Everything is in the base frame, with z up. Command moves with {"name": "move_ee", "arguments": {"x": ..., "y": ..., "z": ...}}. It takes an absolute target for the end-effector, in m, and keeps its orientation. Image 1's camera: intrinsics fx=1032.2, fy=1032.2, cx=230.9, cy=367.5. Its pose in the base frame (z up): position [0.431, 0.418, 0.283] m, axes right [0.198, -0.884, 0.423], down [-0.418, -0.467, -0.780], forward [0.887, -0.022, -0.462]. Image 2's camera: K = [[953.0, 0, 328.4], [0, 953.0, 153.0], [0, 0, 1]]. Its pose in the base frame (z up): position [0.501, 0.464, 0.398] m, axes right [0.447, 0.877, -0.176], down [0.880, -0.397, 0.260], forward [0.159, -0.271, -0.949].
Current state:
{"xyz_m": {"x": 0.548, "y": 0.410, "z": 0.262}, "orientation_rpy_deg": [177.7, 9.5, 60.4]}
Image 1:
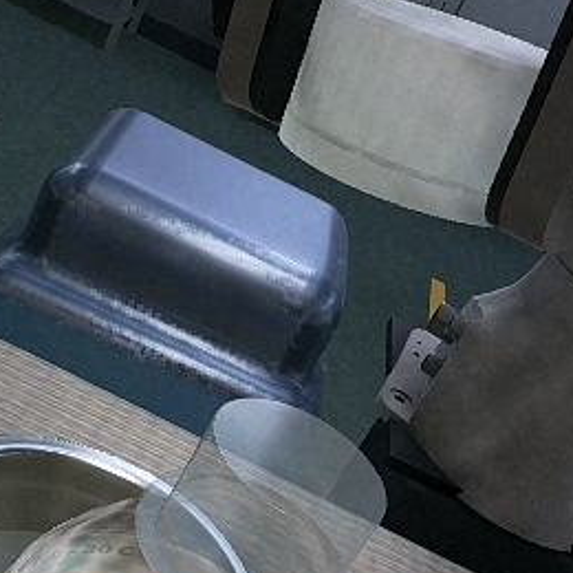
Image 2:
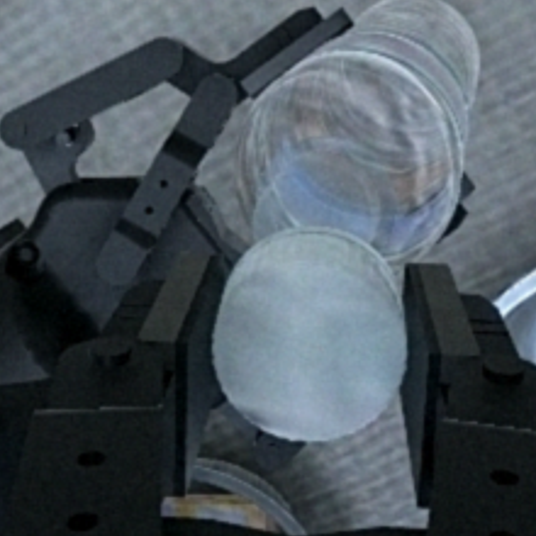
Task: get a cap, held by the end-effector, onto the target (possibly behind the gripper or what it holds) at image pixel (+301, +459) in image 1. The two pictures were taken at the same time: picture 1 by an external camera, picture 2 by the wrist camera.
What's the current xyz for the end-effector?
{"x": 0.548, "y": 0.410, "z": 0.262}
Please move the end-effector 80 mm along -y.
{"name": "move_ee", "arguments": {"x": 0.548, "y": 0.330, "z": 0.262}}
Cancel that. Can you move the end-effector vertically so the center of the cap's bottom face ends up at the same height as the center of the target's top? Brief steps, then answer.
Now at {"x": 0.548, "y": 0.410, "z": 0.262}
Move by {"x": 0.000, "y": 0.000, "z": -0.037}
x: 0.548 + 0.000 = 0.548
y: 0.410 + 0.000 = 0.410
z: 0.262 - 0.037 = 0.225
Final answer: {"name": "move_ee", "arguments": {"x": 0.548, "y": 0.410, "z": 0.225}}
